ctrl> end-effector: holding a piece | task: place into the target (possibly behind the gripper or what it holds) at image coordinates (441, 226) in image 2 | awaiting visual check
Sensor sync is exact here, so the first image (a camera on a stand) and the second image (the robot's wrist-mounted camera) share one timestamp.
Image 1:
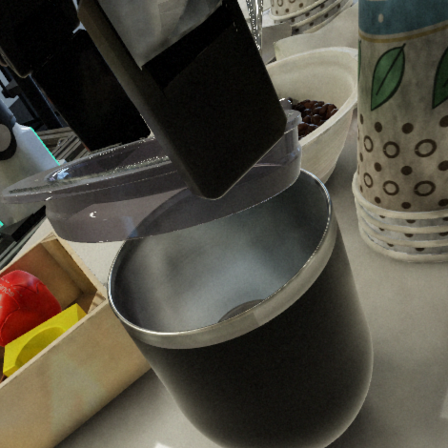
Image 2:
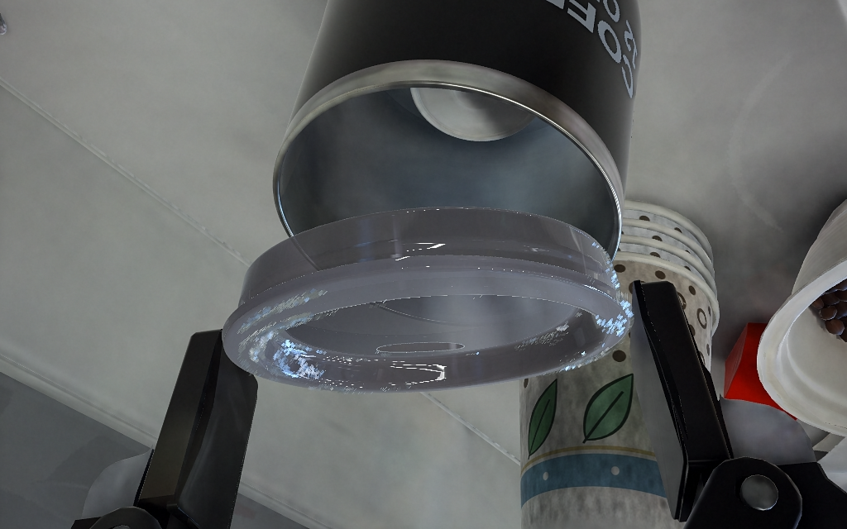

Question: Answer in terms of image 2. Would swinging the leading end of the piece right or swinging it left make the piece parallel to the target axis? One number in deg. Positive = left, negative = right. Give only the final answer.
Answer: -15

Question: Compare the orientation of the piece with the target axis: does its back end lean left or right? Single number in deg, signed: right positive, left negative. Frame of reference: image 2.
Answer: 15

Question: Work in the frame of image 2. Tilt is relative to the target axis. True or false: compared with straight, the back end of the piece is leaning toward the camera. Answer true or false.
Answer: false

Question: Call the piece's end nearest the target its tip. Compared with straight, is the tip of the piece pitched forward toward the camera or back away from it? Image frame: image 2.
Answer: The tip is pitched forward toward the camera.

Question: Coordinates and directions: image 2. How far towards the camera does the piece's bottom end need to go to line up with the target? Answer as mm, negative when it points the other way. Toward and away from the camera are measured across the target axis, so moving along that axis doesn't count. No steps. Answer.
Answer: -4.0

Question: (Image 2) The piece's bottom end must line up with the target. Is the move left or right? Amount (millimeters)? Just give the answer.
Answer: right, 0.6 mm
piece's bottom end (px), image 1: (171, 199)
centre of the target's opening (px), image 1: (206, 240)
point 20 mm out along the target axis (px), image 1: (181, 189)
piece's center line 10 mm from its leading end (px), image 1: (164, 163)
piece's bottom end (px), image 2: (427, 282)
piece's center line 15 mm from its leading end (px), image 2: (432, 354)
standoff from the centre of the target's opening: 19.4 mm
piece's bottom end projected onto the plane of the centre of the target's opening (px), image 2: (441, 214)
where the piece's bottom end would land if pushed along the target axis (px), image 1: (196, 247)

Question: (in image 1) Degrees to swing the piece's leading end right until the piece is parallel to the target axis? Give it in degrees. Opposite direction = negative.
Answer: 16

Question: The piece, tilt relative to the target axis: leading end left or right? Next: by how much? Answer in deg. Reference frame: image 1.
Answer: left, 16°
